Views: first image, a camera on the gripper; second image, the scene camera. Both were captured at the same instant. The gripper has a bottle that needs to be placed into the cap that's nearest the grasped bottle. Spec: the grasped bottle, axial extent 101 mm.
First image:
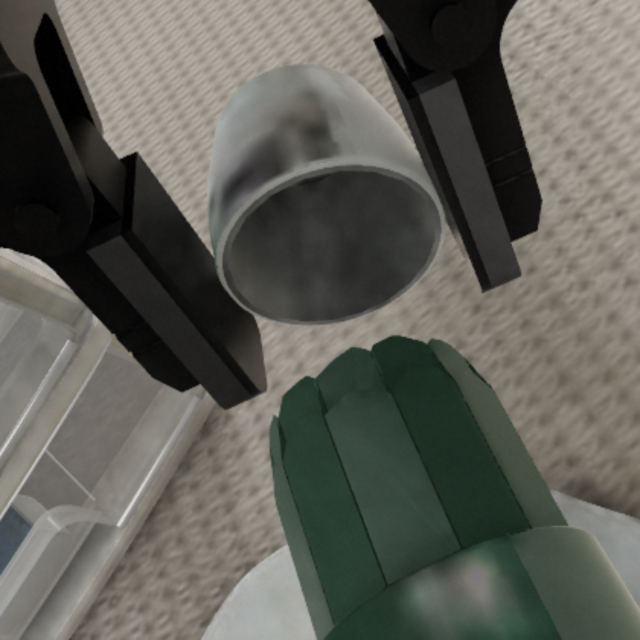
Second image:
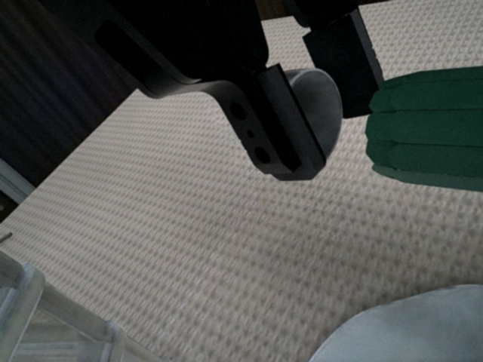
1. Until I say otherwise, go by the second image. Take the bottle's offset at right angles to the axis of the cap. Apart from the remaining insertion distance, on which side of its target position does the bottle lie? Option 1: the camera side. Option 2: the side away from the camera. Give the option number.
1
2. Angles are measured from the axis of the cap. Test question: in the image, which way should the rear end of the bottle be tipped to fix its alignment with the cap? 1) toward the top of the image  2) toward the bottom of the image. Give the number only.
2
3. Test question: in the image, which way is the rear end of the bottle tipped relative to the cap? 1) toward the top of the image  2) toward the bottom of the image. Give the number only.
1
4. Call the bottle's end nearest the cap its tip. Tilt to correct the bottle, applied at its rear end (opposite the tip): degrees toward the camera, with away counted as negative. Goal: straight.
4°
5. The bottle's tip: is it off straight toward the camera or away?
Toward, by 4°.
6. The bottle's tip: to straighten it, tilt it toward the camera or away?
Away, by 4°.
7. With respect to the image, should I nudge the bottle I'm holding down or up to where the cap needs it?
up
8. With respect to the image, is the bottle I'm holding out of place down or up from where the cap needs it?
down
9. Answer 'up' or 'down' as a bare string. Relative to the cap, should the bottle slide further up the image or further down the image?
up
